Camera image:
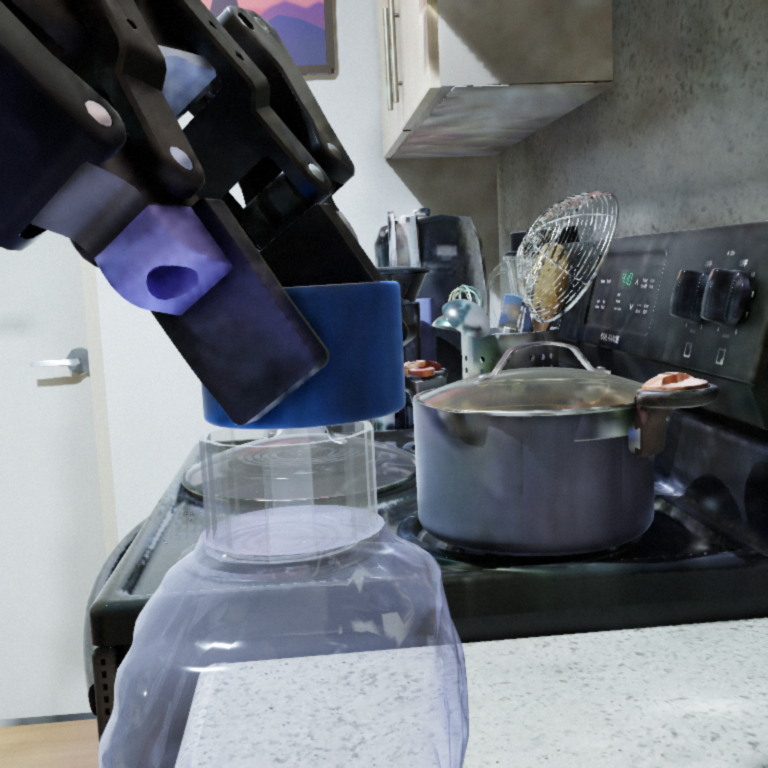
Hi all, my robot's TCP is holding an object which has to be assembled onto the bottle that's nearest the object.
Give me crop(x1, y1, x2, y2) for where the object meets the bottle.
crop(110, 200, 470, 560)
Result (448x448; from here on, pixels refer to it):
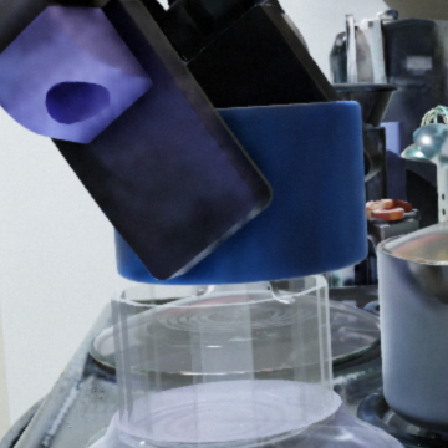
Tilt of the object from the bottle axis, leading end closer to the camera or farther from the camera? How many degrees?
Closer, 1°
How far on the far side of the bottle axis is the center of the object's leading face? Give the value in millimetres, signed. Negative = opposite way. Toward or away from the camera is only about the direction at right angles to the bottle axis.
1.1
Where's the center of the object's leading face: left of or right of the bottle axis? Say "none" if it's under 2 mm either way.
Right
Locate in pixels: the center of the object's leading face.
(243, 267)
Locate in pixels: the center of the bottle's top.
(220, 287)
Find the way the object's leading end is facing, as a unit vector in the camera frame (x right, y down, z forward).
[0.05, 0.99, 0.11]
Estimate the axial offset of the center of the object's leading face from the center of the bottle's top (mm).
2.9 mm
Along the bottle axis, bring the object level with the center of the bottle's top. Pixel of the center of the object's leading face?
(244, 284)
